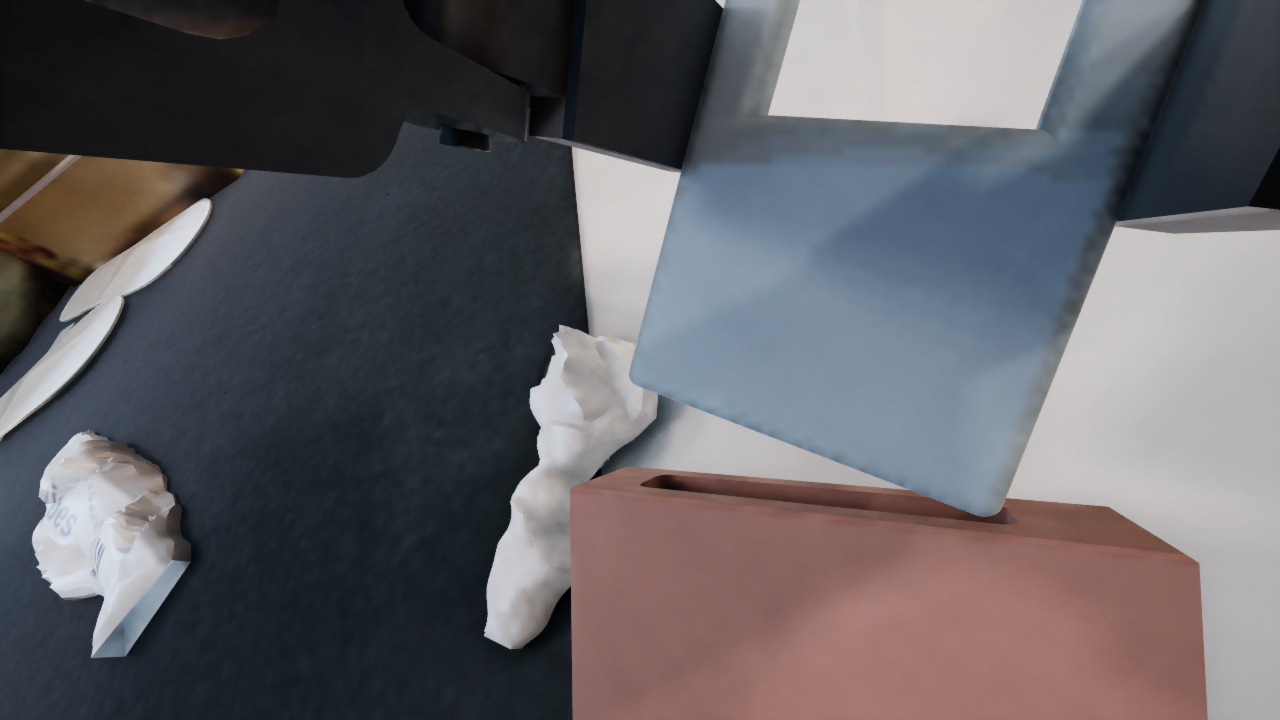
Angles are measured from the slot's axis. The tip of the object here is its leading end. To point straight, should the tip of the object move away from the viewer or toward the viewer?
toward
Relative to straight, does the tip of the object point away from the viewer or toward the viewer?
away
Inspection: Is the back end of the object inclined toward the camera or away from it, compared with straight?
The back end is inclined 5° toward the camera.
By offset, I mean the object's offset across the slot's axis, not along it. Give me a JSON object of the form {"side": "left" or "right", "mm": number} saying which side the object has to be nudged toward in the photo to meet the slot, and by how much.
{"side": "right", "mm": 2.4}
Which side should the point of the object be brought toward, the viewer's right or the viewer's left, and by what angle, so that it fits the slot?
The viewer's right, 18°
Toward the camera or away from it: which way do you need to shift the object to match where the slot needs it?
Away
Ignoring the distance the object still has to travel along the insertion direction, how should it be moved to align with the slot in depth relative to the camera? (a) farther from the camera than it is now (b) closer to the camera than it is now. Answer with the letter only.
a
